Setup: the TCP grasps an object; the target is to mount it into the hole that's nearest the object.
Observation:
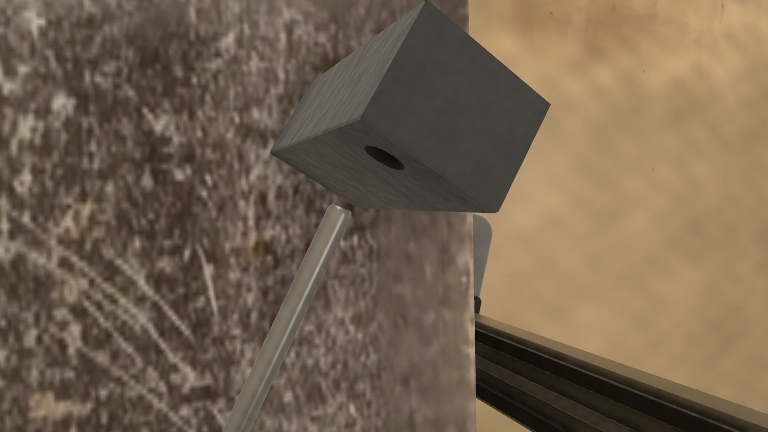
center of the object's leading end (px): [342, 207]
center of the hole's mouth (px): [384, 158]
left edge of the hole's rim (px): [363, 146]
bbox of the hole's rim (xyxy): [364, 145, 404, 170]
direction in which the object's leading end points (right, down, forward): [0.43, -0.90, -0.05]
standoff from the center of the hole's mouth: 11 mm
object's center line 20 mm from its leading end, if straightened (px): [287, 307]
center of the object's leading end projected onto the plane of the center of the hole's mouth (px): [370, 155]
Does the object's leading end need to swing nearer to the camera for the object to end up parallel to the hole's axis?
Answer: no
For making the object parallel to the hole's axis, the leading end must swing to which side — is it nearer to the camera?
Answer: no
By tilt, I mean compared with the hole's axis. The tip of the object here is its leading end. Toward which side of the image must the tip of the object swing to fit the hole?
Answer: Right
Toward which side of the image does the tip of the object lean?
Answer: Left
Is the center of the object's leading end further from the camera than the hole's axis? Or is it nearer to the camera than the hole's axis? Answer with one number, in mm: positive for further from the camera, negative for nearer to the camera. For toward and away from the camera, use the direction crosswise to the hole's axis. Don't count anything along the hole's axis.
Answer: 3
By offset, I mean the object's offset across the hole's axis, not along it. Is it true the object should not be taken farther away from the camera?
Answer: Yes
